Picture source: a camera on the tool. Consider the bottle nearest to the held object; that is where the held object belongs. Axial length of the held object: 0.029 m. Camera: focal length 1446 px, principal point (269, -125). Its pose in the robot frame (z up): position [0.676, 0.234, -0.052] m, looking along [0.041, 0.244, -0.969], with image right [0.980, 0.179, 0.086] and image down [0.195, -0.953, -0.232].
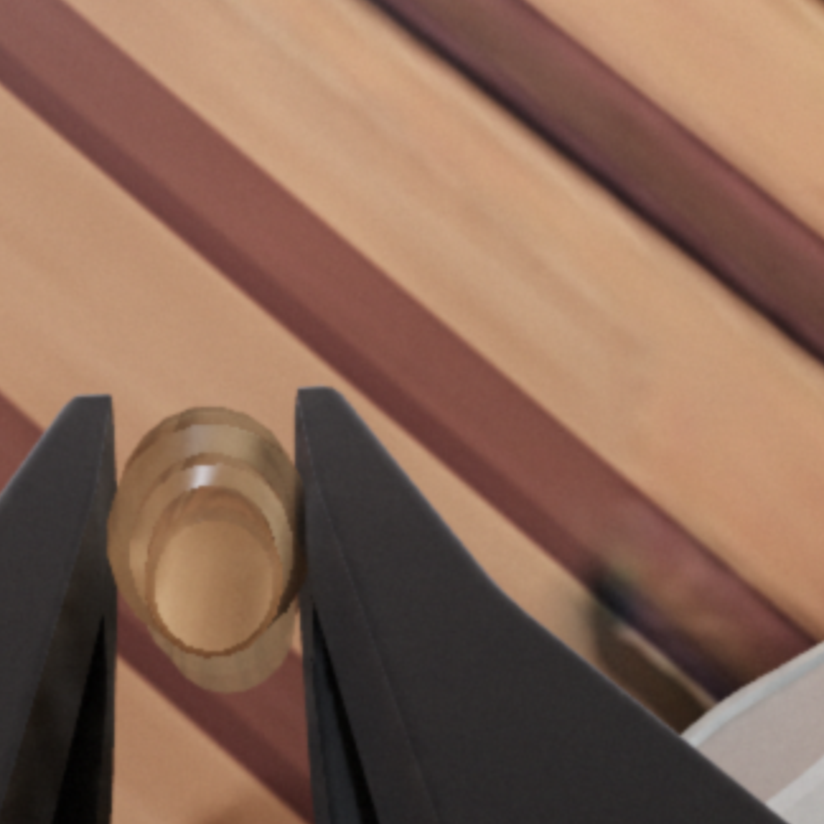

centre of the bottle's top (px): (229, 618)
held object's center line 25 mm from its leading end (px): (212, 570)
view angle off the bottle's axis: 14 degrees
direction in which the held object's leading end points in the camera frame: [-0.05, 0.26, 0.96]

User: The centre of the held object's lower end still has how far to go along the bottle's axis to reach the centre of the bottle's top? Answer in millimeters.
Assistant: Unclear when looking along the axis: about 0 to 14 mm. A look from the side would settle it.
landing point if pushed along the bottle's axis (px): (205, 491)
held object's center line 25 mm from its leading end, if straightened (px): (228, 582)

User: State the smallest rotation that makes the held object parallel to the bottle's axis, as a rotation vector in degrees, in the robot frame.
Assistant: [1, 2, 0]

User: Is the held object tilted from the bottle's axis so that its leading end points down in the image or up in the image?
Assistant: down

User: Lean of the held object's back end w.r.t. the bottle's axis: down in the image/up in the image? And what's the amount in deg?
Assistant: up, 2 degrees

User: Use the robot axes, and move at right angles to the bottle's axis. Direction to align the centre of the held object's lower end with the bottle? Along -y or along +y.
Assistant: -y

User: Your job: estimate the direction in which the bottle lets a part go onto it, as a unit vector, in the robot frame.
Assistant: [0.00, 0.00, -1.00]

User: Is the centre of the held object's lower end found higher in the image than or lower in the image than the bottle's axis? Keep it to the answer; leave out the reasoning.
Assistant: higher

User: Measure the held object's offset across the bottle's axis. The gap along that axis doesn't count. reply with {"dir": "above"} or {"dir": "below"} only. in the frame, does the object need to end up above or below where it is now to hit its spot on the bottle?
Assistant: {"dir": "below"}

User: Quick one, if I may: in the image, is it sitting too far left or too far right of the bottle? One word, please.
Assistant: left

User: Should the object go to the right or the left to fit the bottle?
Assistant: It should go to the right.
